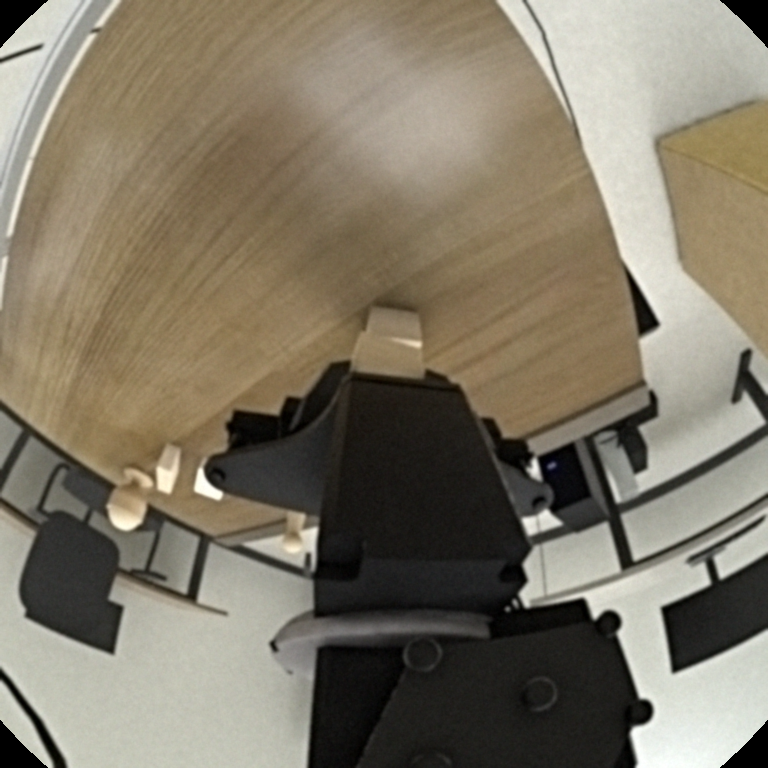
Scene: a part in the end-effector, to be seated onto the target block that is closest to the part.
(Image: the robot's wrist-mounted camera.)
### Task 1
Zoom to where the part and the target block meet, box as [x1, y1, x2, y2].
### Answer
[280, 250, 460, 430]
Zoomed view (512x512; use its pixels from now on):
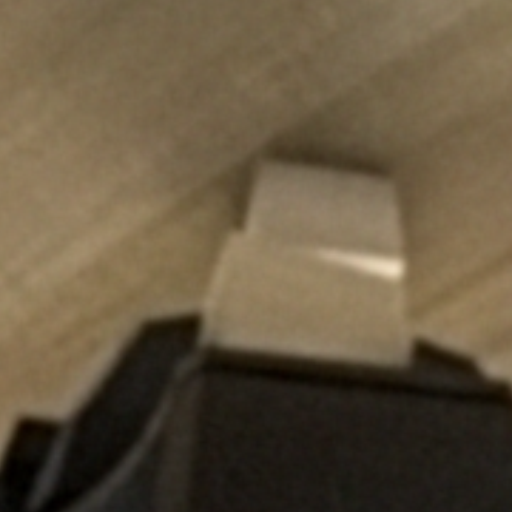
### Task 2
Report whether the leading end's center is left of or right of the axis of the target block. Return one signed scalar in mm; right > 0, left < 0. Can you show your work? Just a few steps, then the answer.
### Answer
Leading end at (290, 318), target block at (315, 309)
Gap along the axis ≈ 21.9 mm
Pushed straight on, it lands at (292, 237)
Its miss has a component of 23.9 px left
Scale that way ≈ 5.44 px/mm
Offset = 23.9 / 5.44 = 4.4 mm
Final answer: -4.4
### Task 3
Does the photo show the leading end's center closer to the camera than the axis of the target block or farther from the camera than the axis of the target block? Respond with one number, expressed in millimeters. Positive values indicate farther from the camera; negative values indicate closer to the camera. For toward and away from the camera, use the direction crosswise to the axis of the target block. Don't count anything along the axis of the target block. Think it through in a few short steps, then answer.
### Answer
Leading end at (290, 318), target block at (315, 309)
Gap along the axis ≈ 21.9 mm
Pushed straight on, it lands at (292, 237)
Its miss has a component of 71.5 px closer to the camera
Scale that way ≈ 4.23 px/mm
Offset = 71.5 / 4.23 = 16.9 mm
Final answer: -16.9
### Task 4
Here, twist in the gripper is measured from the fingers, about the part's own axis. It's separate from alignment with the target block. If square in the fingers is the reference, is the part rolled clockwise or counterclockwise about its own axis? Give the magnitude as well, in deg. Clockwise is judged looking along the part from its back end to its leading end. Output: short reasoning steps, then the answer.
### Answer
Across its leading end, its midline runs from (206, 296) to (370, 340)
Square in the fingers, that would run from (204, 308) to (374, 328)
So it's rolled about 11° clockwise
Final answer: Clockwise, 11°
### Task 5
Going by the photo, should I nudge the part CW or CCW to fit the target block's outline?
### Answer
Nudge it 9° CCW.
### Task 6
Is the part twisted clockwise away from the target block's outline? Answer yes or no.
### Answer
Yes
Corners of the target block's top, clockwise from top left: (251, 240), (404, 262), (372, 371), (232, 353)
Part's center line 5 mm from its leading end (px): (289, 338)
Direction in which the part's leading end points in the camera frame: [0.02, -0.69, 0.72]
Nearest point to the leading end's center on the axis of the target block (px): (315, 391)
